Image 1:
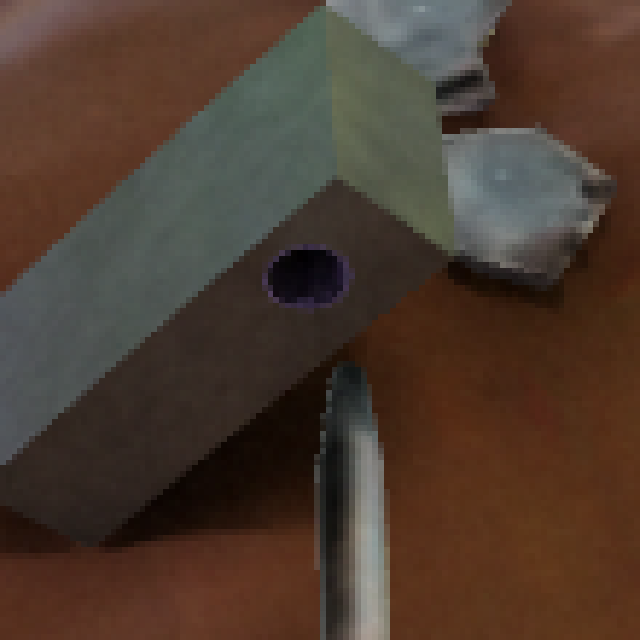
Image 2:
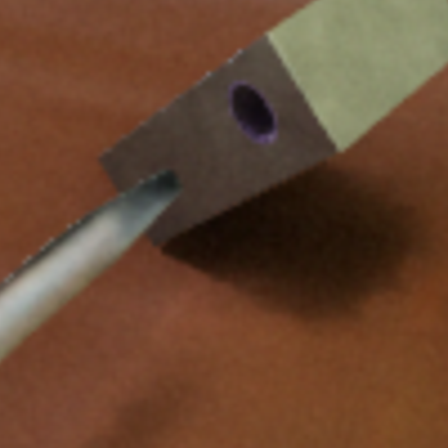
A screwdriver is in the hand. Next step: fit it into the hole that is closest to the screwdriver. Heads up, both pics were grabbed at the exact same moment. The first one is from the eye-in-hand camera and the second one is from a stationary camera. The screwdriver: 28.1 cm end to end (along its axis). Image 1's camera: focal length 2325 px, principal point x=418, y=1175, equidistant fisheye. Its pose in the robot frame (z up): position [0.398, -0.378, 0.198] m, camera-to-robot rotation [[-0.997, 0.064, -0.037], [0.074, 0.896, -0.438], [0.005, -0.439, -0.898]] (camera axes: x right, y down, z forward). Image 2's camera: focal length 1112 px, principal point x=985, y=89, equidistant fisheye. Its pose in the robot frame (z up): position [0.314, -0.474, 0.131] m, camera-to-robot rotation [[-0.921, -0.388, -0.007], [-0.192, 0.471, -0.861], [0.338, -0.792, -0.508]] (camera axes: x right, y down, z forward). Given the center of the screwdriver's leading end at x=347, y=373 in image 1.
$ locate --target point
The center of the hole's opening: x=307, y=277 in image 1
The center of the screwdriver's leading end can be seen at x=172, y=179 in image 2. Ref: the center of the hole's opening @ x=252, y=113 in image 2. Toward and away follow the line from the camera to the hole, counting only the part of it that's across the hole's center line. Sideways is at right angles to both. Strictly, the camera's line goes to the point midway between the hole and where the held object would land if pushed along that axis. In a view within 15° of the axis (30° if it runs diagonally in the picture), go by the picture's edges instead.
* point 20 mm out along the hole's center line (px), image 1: x=317, y=416
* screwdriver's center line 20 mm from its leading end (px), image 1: x=357, y=533
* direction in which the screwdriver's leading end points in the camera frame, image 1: [-0.06, -0.91, 0.41]
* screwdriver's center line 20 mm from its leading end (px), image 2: x=50, y=286
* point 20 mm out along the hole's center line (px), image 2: x=143, y=200
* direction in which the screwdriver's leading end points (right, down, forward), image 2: [0.22, -0.49, 0.84]
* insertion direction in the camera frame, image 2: [0.19, -0.47, 0.86]
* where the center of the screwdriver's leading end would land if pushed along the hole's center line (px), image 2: x=268, y=103
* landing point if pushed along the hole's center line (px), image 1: x=338, y=253

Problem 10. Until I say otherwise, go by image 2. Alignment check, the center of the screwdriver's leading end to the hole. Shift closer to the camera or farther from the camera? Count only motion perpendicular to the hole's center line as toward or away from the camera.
farther

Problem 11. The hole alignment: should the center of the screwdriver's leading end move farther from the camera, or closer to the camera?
farther

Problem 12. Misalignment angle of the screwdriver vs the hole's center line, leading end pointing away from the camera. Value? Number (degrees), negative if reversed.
-2.0
